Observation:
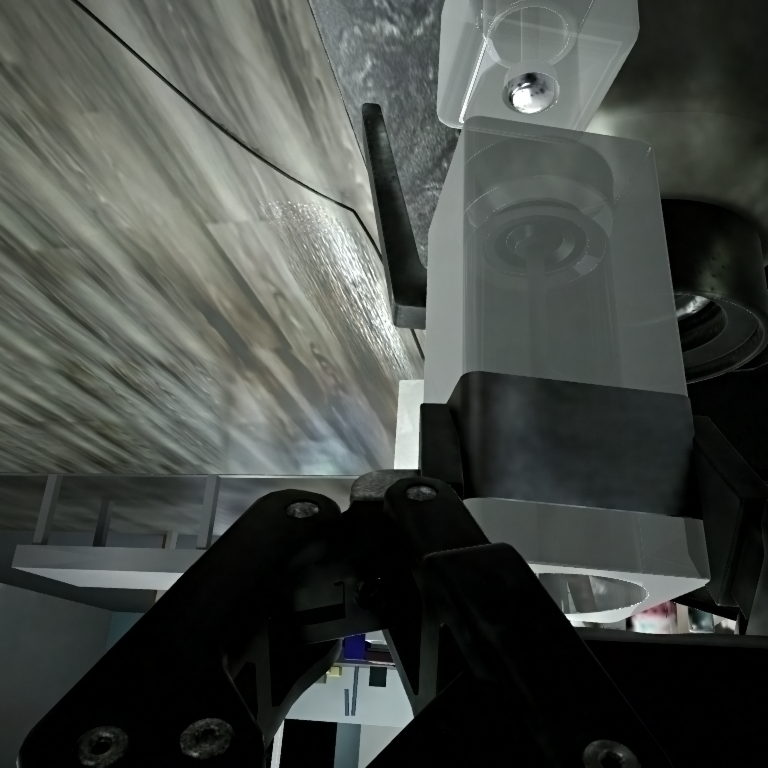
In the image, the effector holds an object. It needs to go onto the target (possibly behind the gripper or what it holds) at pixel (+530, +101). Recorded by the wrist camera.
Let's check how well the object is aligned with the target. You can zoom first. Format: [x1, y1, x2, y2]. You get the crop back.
[370, 20, 740, 390]
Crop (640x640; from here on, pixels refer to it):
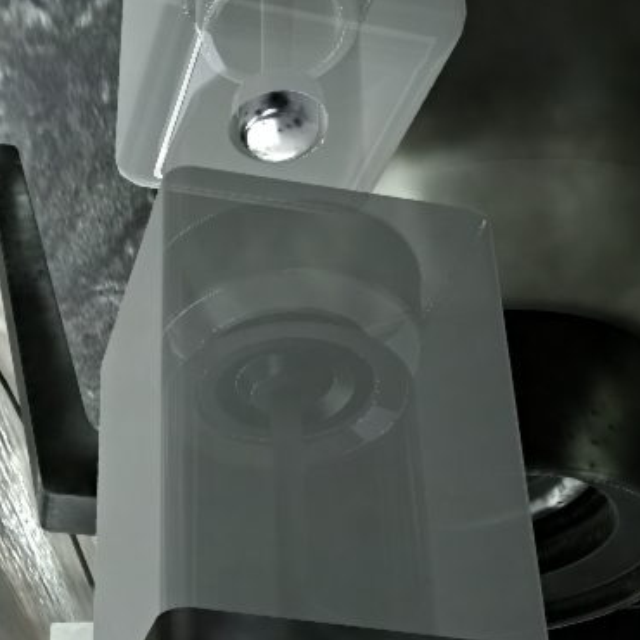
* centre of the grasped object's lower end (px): (280, 296)
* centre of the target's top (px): (278, 141)
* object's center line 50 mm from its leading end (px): (293, 585)
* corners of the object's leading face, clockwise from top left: (167, 157), (498, 209), (370, 407), (97, 370)
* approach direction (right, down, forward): [0.07, -0.92, 0.39]
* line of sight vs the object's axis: 49.6 deg
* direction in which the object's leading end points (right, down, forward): [0.05, -0.89, 0.45]
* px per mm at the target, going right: 6.2
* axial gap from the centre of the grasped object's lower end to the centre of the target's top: 34.2 mm
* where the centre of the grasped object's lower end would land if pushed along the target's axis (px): (279, 121)
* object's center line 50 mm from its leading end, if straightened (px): (282, 596)

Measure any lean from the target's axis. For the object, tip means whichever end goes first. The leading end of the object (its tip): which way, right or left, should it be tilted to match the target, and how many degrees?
Right, 1.6°

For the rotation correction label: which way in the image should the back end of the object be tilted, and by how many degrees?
Left, 1.6°

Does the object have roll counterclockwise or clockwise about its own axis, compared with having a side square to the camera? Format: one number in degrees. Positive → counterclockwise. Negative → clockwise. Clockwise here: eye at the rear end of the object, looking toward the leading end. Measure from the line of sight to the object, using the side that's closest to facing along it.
-19.9

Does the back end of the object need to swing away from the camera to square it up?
Yes

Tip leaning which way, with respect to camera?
Away from the camera.

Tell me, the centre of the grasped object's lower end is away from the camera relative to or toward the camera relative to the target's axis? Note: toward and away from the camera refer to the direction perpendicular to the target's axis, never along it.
toward

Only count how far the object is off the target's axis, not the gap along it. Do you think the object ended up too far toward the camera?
Yes
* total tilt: 4.1 deg
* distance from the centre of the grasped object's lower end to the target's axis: 4.5 mm
